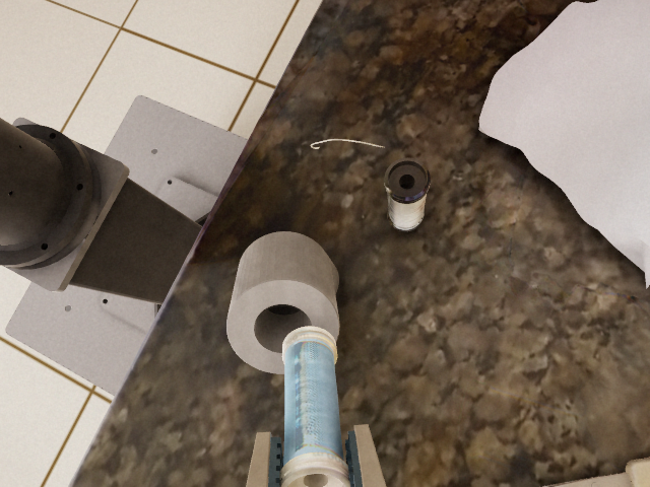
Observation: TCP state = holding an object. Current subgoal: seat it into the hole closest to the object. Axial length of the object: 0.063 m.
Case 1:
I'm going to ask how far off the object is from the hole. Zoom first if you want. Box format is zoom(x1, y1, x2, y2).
zoom(200, 217, 470, 487)
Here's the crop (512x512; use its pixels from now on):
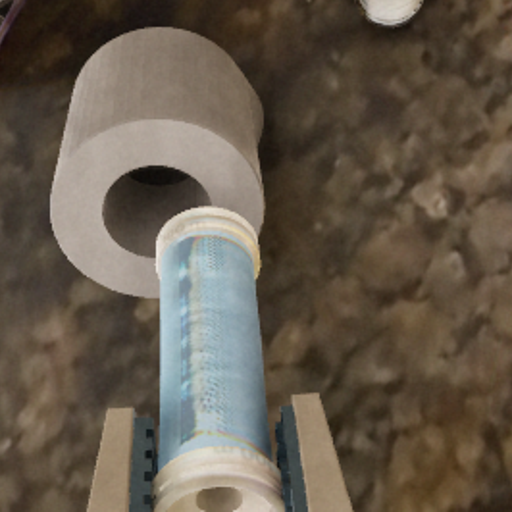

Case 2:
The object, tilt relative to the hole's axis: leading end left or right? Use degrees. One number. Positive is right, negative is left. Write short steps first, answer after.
Leading end at (207, 244)
50 mm back along its center line: (216, 460)
If it were straight, that would be at (216, 435)
The difference has a component of 0.9 px right
At about 6.46 px/mm, that's 0.9 / 6.46 = 0.1 mm
Its tail end leans asin(0.1 / 50) = 0° that way
Answer: 0

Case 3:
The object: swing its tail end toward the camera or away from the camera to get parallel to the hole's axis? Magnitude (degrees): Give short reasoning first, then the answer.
Leading end at (207, 244)
50 mm back along its center line: (216, 460)
If it were straight, that would be at (216, 435)
The difference has a component of 26.8 px away from the camera
At about 4.86 px/mm, that's 26.8 / 4.86 = 5.5 mm
Its tail end leans asin(5.5 / 50) = 6° that way, so its leading end points toward the camera
Answer: Toward, 6 deg

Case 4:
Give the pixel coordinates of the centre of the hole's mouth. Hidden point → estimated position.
(157, 212)

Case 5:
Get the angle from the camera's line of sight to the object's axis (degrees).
41 deg

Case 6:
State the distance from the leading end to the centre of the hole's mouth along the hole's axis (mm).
12.2 mm

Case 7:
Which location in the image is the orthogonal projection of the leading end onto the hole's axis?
(156, 246)

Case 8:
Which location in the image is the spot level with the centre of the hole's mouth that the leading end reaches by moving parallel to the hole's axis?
(205, 211)
